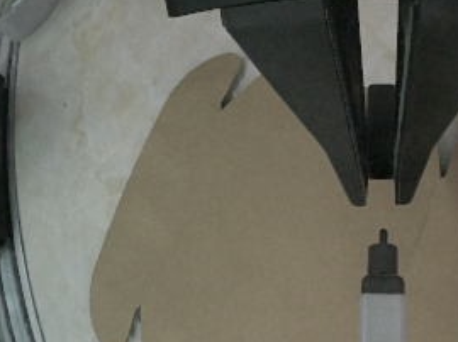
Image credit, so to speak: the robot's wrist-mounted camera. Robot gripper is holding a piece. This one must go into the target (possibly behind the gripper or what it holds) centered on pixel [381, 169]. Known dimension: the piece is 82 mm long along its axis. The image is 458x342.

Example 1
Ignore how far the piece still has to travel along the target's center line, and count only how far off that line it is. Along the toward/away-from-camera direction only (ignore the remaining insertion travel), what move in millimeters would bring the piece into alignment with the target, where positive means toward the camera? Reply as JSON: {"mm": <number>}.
{"mm": -6.9}

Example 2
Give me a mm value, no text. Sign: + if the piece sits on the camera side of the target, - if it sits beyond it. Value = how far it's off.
6.9

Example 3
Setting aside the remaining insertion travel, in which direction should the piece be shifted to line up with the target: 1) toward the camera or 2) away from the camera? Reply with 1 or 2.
2
